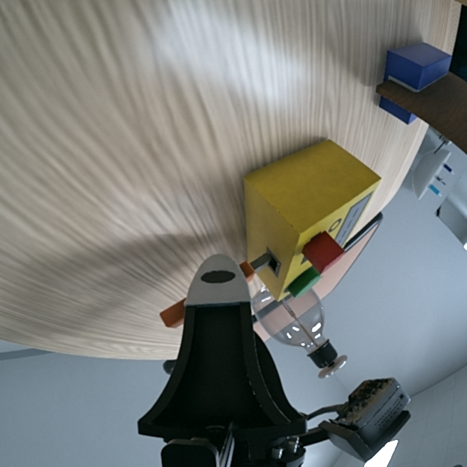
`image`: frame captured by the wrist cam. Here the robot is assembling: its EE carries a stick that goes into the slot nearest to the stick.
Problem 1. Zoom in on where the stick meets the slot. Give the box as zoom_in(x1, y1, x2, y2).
zoom_in(220, 190, 320, 290)
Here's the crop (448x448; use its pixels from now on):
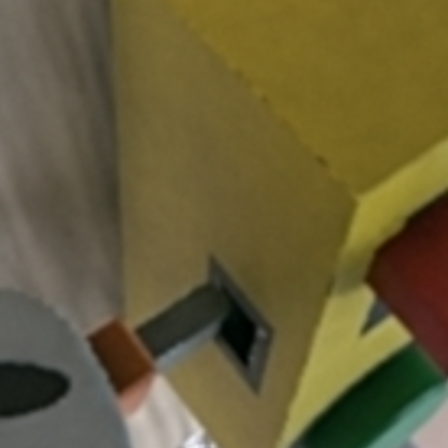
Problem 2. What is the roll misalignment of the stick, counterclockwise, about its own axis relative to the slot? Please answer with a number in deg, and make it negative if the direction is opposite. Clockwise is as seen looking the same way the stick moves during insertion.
-11
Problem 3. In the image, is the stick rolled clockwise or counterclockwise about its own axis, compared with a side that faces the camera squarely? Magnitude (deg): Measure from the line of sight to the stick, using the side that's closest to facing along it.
counterclockwise, 9°
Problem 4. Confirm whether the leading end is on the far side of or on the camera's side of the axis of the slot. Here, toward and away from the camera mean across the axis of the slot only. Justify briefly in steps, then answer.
Leading end at (216, 306), slot at (235, 328)
Gap along the axis ≈ 3.3 mm
Pushed straight in, it lands at (235, 293)
Its miss has a component of 18.4 px towards the camera
Scale that way ≈ 2.24 px/mm
Offset = 18.4 / 2.24 = 8.2 mm
Answer: camera's side
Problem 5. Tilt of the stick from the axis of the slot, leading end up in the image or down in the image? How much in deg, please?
up, 1°
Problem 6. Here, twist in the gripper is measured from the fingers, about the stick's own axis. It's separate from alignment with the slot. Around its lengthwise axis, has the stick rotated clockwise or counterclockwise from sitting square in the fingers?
clockwise
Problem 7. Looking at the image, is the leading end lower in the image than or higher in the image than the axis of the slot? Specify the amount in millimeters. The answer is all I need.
higher, 4.2 mm
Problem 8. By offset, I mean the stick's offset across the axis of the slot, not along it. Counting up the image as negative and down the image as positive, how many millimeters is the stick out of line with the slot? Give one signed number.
-4.2 mm
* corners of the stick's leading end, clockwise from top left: (212, 274), (236, 307), (219, 334), (197, 304)
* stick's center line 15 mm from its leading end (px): (127, 364)
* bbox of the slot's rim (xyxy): [217, 286, 255, 368]
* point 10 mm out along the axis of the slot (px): (179, 364)
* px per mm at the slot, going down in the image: 6.8
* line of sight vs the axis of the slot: 72°
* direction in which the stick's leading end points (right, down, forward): [0.83, -0.49, 0.26]
